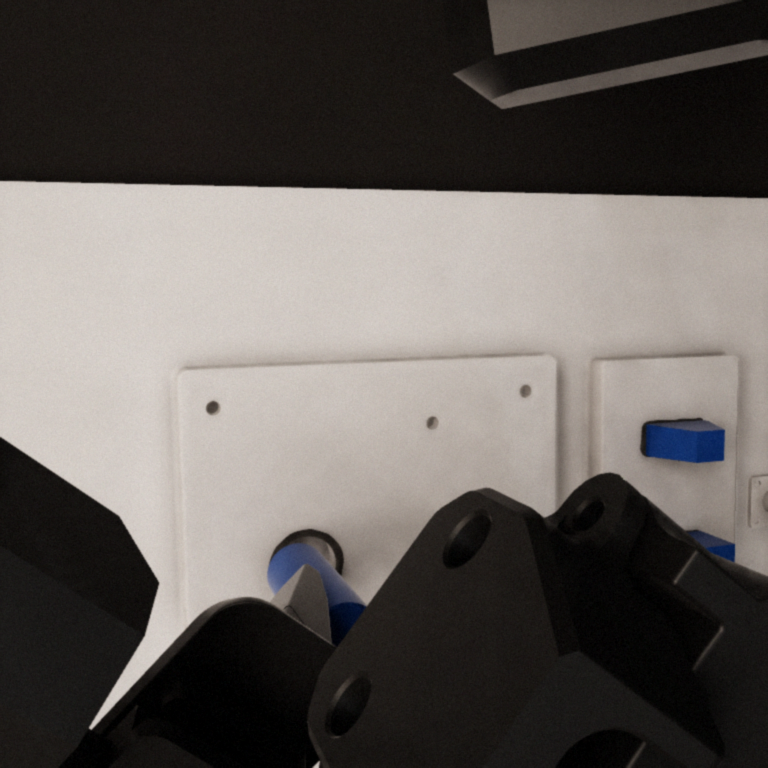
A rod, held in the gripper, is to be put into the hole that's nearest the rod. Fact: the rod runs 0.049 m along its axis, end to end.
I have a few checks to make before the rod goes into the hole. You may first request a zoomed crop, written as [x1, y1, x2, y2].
[220, 510, 380, 670]
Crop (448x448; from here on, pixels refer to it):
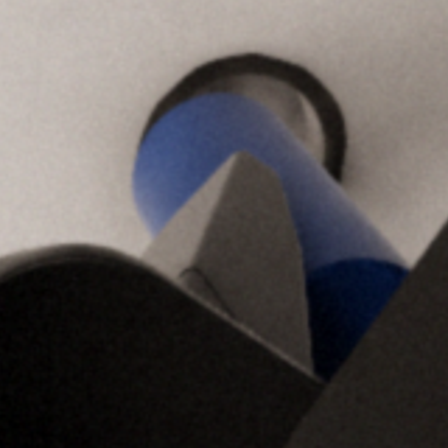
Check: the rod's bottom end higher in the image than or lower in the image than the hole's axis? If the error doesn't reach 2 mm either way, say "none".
none
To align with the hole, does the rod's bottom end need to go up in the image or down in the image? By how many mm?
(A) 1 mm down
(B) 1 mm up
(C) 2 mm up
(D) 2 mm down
A
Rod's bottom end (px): (214, 174)
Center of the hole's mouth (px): (241, 159)
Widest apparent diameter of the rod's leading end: 173 px
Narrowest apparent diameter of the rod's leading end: 157 px
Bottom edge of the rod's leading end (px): (215, 257)
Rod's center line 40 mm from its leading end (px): (323, 321)
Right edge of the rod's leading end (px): (297, 166)
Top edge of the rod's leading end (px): (214, 91)
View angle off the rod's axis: 21.2°
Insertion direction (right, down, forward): [-0.31, -0.09, 0.95]
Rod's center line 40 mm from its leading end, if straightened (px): (323, 322)
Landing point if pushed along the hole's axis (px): (200, 154)
